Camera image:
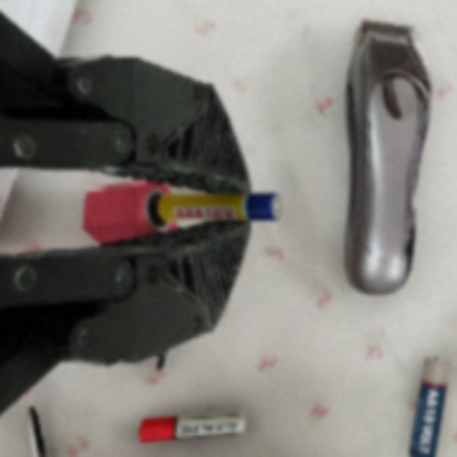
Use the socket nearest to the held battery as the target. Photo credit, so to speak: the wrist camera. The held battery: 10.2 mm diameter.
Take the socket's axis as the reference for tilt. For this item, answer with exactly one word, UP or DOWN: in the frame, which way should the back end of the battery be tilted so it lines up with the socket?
UP
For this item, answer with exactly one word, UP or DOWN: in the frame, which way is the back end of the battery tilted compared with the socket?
DOWN
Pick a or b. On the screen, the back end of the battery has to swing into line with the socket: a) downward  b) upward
b
